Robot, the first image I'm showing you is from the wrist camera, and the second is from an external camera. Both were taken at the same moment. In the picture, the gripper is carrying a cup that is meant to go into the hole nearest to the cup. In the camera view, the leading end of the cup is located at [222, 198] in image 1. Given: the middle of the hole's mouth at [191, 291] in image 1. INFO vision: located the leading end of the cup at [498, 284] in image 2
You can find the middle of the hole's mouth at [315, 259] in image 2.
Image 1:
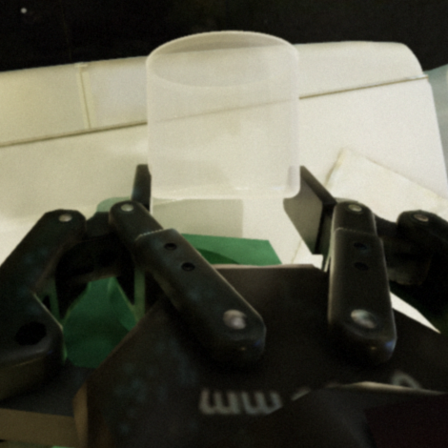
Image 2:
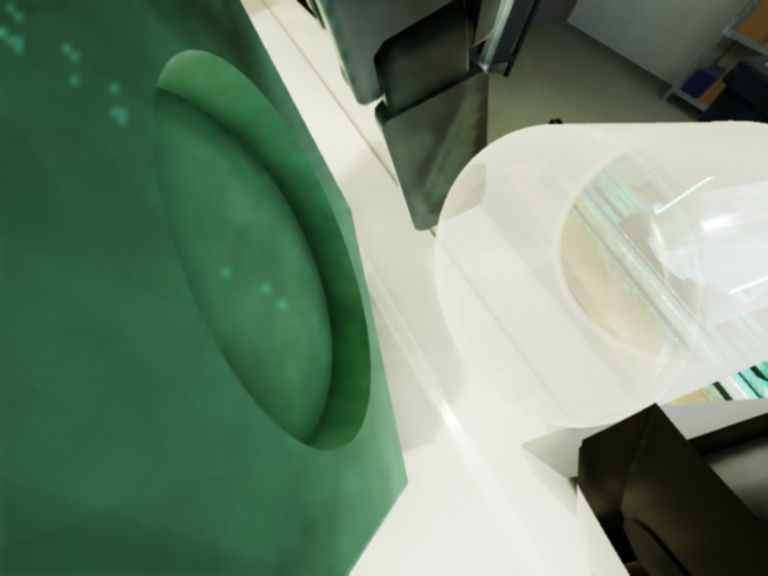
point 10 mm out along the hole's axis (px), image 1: [195, 270]
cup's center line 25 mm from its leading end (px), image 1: [221, 139]
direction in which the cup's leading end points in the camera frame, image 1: [0.00, 0.99, -0.10]
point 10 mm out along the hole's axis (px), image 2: [362, 244]
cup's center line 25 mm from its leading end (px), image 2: [579, 268]
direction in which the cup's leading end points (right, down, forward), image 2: [-0.93, 0.17, -0.32]
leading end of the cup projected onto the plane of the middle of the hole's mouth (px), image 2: [350, 327]
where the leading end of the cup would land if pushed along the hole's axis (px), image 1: [209, 269]

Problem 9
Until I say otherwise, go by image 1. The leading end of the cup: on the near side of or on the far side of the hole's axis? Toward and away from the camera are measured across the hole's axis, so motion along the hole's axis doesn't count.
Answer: far side

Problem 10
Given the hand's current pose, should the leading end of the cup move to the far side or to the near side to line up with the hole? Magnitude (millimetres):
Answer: 18.2 mm to the near side

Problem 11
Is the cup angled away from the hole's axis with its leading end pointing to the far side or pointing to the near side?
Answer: near side

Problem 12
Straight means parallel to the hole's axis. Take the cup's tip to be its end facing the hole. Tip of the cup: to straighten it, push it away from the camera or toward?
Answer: Away

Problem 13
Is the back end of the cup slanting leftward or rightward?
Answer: It slants leftward.

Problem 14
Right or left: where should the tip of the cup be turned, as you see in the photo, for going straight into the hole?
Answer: left

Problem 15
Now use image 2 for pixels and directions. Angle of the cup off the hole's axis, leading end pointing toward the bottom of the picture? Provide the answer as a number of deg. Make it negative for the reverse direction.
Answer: -7

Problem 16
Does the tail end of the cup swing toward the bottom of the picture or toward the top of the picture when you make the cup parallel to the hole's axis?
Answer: up
